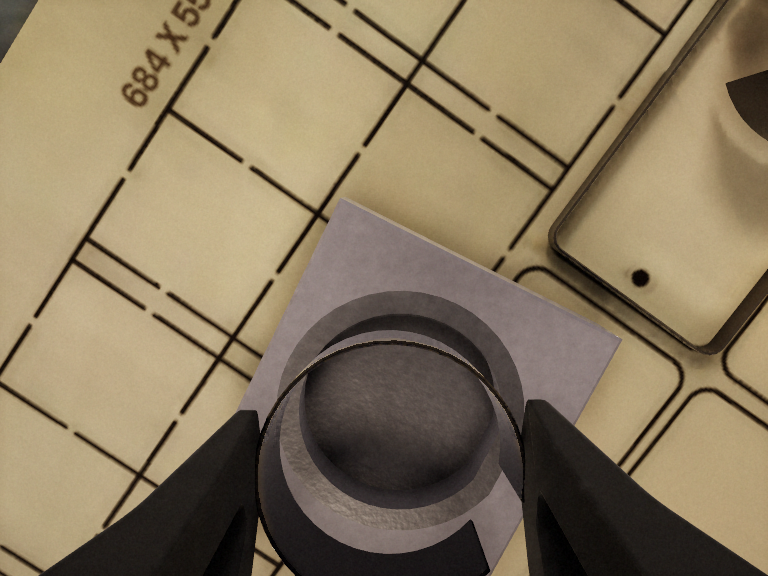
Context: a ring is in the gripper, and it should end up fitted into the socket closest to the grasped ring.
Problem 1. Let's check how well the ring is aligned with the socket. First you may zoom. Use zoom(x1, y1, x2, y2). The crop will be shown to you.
zoom(230, 136, 670, 576)
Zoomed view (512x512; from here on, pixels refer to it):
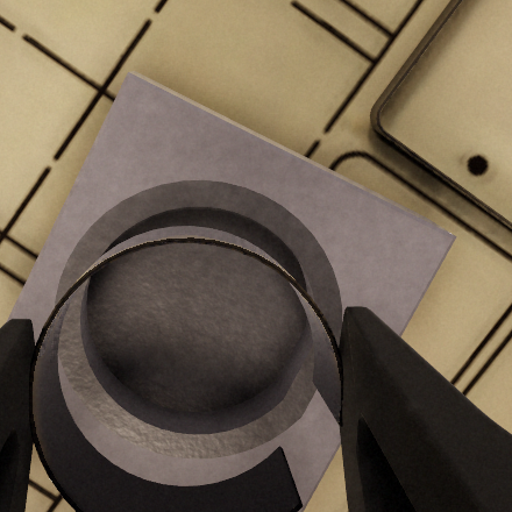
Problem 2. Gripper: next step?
Tilt the ring's rear end 7 degrees to the far side, pivoting on its leading end. Shift the ring 2.4 mm right and 2.8 mm to the far side. Then slide it straight in.
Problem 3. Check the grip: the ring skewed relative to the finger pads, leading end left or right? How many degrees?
0 degrees
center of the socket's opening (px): (198, 322)
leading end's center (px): (185, 358)
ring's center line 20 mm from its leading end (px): (186, 391)
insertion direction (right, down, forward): [0.01, -0.14, 0.99]
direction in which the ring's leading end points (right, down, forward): [0.00, -0.01, 1.00]
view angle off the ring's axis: 13 degrees
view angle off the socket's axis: 18 degrees
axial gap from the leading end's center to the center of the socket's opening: 27.2 mm
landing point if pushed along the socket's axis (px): (185, 309)
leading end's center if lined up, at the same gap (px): (200, 374)
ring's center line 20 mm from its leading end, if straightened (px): (186, 409)
